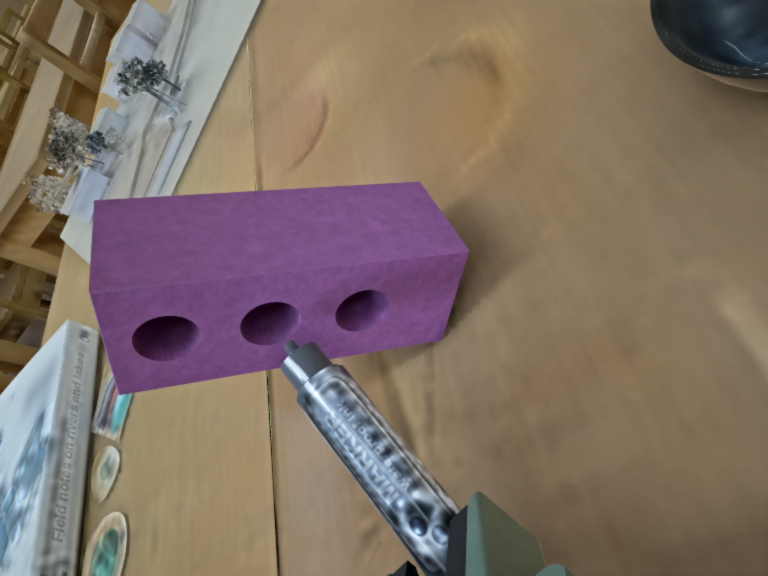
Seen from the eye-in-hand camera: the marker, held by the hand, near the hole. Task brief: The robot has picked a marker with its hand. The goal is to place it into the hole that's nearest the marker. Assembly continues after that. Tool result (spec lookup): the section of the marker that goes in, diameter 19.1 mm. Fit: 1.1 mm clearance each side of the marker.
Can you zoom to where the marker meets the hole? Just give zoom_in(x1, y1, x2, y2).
zoom_in(120, 240, 430, 550)
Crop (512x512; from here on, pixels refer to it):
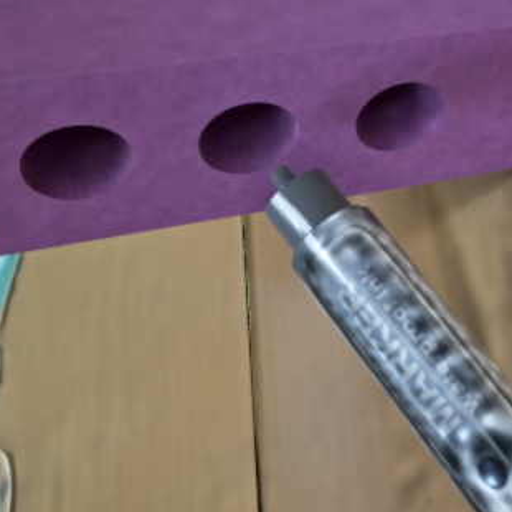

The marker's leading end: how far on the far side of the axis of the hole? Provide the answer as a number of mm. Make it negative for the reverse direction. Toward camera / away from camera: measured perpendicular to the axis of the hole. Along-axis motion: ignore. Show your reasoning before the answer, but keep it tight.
Leading end at (275, 167), hole at (249, 139)
Gap along the axis ≈ 10.2 mm
Pushed straight in, it lands at (265, 133)
Its miss has a component of 1.6 px closer to the camera
Scale that way ≈ 3.22 px/mm
Offset = 1.6 / 3.22 = 0.5 mm
Answer: -0.5

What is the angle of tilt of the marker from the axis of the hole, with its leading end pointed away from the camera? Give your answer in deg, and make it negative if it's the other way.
-16

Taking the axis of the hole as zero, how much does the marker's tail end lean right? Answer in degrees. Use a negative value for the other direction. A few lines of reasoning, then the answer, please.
Leading end at (275, 167)
50 mm back along its center line: (427, 362)
If it were straight, that would be at (337, 383)
The difference has a component of 97.3 px right
At about 5.71 px/mm, that's 97.3 / 5.71 = 17.0 mm
Its tail end leans asin(17.0 / 50) = 20° that way, so its leading end points left
Answer: 20

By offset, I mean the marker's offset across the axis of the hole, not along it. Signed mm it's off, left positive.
-3.5 mm

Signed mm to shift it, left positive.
3.5 mm

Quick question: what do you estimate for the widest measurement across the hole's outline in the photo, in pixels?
102 px

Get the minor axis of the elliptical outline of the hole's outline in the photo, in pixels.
68 px

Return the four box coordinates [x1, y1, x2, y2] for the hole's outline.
[198, 102, 298, 173]

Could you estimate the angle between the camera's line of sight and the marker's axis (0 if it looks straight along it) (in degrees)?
67 deg

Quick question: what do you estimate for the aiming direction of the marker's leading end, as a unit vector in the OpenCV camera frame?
[-0.63, -0.69, 0.36]

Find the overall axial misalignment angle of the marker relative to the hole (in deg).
26 deg
